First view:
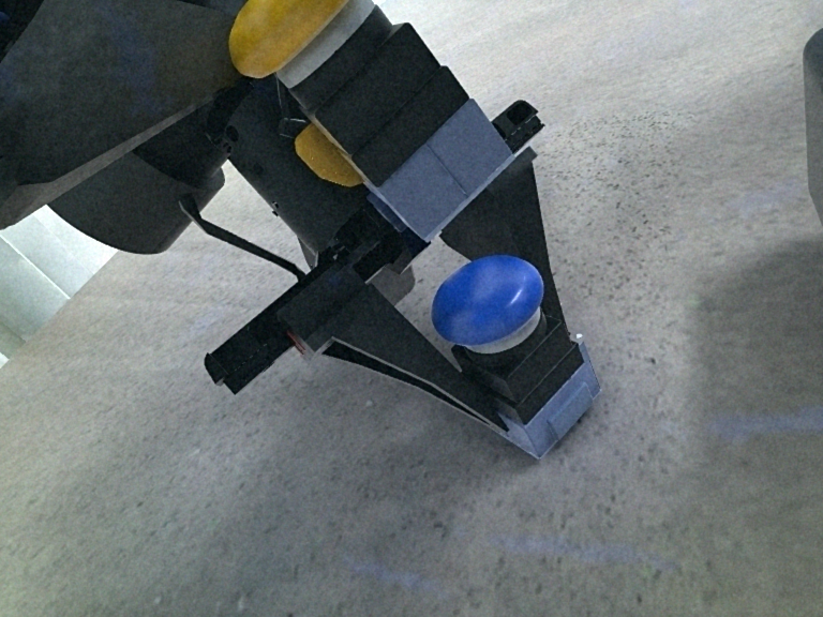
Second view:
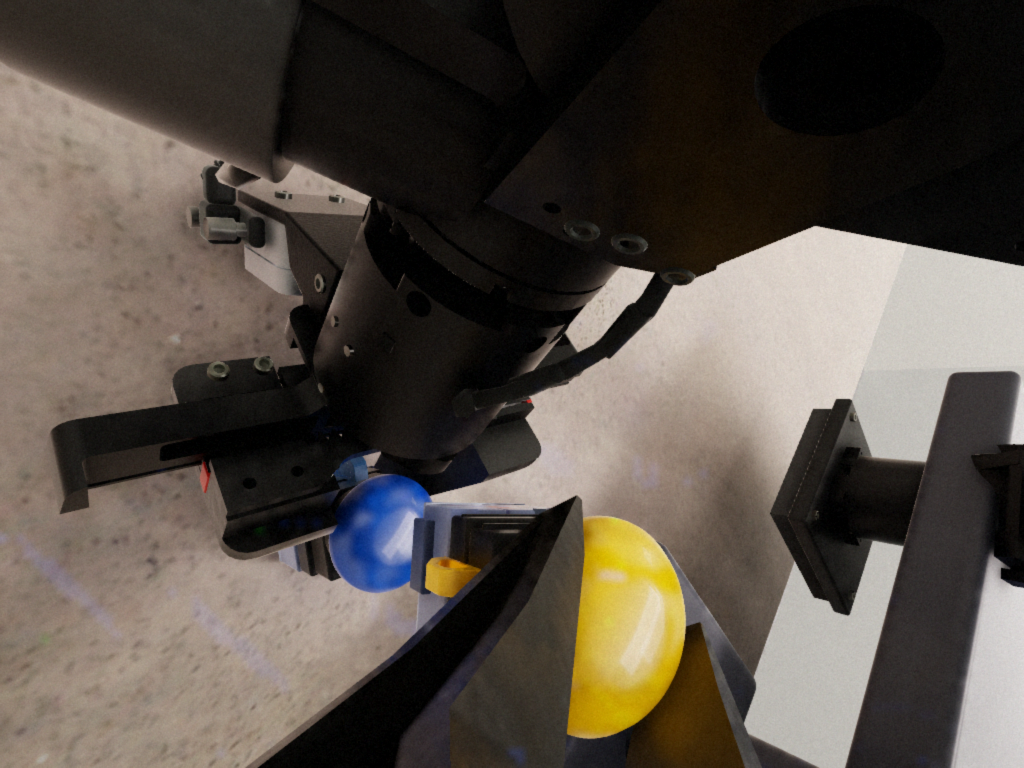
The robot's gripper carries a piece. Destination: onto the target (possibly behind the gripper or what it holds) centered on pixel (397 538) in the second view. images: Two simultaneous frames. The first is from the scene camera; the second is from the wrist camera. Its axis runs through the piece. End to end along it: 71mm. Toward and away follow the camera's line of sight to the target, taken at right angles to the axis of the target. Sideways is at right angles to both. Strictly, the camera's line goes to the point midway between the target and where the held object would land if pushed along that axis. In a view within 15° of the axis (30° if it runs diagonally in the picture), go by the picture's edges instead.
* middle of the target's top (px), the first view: [475, 281]
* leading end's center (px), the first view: [442, 190]
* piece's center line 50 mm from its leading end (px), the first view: [327, 52]
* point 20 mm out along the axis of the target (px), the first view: [451, 236]
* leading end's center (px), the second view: [468, 569]
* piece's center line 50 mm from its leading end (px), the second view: [564, 606]
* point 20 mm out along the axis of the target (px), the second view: [429, 550]
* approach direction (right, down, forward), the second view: [-0.65, 0.02, 0.76]
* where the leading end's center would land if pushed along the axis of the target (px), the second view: [405, 544]
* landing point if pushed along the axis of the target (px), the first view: [486, 278]
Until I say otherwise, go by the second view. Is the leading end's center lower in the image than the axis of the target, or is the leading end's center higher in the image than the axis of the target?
lower
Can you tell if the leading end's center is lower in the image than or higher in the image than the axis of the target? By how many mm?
lower, 1.0 mm
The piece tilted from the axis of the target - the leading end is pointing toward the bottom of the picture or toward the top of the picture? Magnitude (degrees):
down, 0.5°
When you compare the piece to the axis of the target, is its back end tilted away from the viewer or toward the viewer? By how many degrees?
toward, 12.6°
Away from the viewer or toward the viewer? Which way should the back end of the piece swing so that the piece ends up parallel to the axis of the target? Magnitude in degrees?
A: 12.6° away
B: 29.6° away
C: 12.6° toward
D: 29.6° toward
A
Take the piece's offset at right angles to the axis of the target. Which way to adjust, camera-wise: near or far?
Near.
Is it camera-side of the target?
No.
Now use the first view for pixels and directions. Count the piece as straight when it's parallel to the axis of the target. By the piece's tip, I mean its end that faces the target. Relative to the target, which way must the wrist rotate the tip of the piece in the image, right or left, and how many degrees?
Left, 12.4 degrees
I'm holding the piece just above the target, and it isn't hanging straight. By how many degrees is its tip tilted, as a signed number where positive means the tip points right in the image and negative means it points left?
12.4°
